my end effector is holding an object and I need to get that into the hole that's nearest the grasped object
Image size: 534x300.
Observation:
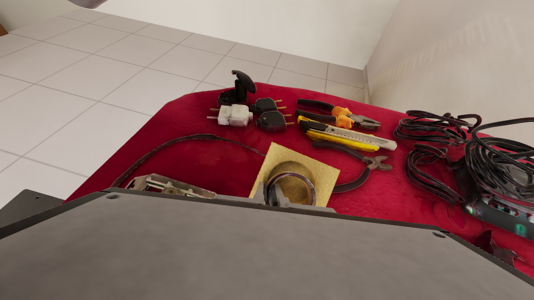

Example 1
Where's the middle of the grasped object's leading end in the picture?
(288, 193)
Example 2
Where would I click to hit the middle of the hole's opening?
(291, 183)
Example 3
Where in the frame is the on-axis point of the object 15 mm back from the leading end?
(290, 196)
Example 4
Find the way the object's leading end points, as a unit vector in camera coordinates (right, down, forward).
[-0.03, 0.03, 1.00]
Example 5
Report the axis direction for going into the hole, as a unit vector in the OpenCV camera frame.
[-0.02, 0.04, 1.00]
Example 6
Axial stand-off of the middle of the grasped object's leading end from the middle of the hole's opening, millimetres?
Can't tell exactly from nearly end-on: probably 0 to 14 mm. A side view would settle it.
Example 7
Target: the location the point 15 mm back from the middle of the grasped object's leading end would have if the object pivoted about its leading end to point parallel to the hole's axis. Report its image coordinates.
(290, 196)
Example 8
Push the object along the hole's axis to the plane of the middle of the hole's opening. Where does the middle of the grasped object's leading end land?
(287, 192)
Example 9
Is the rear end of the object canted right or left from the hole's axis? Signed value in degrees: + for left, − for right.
0
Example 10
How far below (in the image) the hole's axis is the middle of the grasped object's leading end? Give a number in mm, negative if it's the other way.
9
